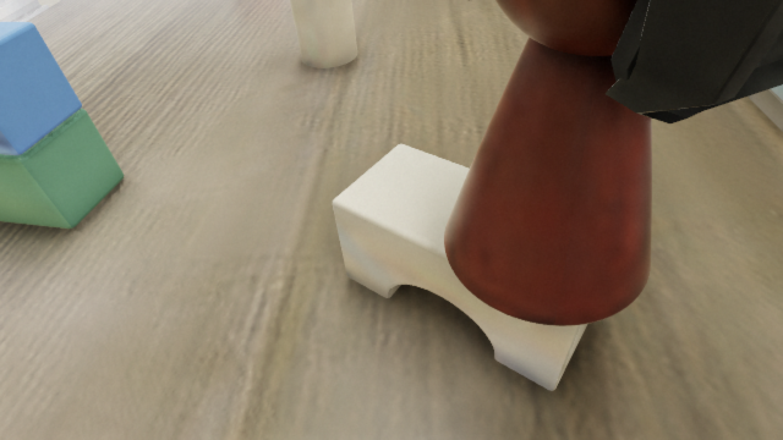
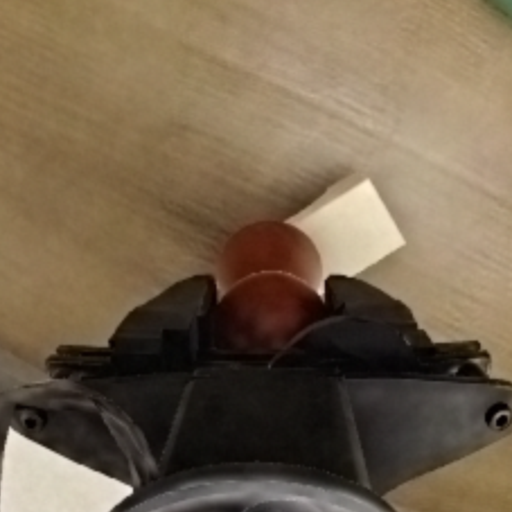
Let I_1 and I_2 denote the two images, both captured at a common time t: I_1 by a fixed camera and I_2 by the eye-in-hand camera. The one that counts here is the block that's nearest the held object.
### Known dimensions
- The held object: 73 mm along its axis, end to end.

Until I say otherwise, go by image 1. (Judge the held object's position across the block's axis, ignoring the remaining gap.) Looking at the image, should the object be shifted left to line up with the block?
Yes
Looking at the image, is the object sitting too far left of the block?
No
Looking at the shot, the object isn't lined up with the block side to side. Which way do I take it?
Left
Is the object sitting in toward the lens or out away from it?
in
